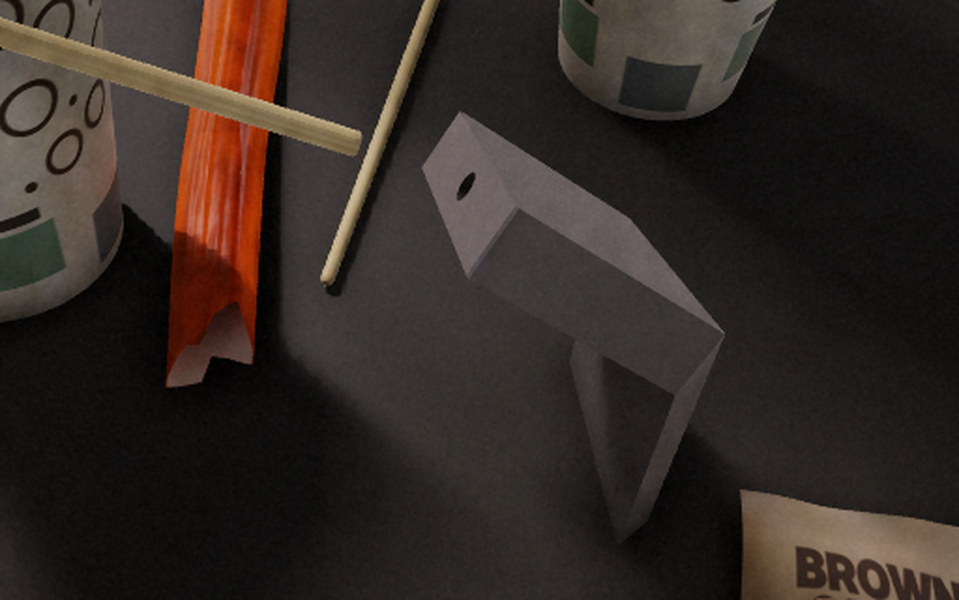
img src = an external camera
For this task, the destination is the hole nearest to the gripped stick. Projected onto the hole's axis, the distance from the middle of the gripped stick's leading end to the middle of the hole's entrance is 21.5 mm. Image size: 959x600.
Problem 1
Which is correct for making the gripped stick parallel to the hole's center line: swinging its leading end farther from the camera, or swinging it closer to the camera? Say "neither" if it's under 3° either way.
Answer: Farther
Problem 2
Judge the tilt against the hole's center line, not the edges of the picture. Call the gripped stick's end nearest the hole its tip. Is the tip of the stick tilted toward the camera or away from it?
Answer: toward
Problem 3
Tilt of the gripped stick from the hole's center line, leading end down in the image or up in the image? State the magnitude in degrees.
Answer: Up, 13°
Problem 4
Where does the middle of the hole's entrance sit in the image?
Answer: (465, 186)
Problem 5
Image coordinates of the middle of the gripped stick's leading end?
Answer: (359, 144)
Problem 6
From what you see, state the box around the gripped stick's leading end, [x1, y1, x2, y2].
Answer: [355, 132, 363, 157]
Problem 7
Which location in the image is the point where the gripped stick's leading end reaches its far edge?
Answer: (357, 143)
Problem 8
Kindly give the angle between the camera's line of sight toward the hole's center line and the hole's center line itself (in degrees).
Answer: 71°
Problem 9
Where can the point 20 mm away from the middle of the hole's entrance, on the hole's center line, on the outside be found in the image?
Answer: (376, 132)
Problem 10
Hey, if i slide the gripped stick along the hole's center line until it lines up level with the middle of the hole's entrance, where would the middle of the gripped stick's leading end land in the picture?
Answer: (455, 202)
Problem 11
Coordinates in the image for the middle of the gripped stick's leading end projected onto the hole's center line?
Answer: (369, 128)
